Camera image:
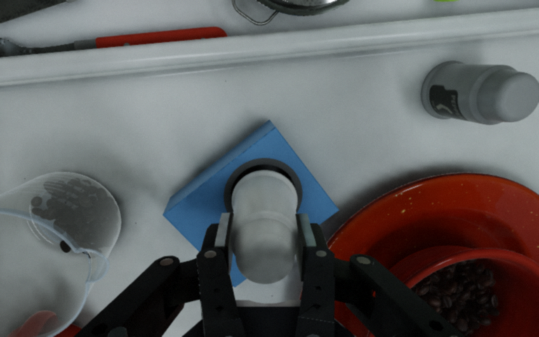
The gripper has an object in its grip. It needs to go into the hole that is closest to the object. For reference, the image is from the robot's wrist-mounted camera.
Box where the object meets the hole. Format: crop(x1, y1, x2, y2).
crop(170, 130, 320, 280)
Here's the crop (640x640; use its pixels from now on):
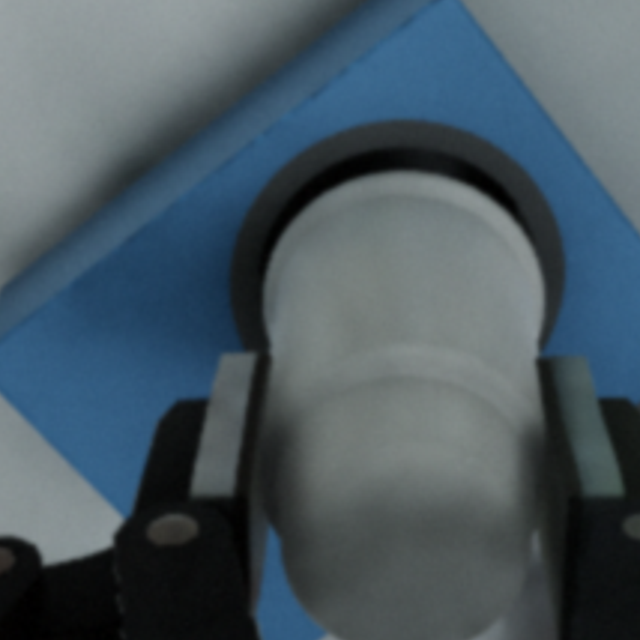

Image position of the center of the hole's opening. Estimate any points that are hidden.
(399, 282)

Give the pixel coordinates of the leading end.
(403, 298)

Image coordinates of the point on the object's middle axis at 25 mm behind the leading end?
(404, 374)

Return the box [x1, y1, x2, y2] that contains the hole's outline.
[257, 147, 537, 411]

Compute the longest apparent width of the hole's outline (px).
282

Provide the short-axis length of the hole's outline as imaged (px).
261

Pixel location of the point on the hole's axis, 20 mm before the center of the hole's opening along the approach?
(413, 330)

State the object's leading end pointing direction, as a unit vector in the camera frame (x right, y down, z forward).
[-0.02, -0.35, 0.94]

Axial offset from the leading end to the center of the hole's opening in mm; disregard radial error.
5.3 mm

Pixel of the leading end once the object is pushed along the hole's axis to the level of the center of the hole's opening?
(400, 286)

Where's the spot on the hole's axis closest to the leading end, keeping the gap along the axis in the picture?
(402, 294)

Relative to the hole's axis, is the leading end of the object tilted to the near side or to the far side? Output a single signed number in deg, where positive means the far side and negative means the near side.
-2

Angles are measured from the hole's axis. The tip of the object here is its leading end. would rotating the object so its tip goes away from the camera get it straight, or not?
yes

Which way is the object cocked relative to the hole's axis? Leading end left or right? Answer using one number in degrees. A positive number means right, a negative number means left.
7

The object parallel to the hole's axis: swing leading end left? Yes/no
yes
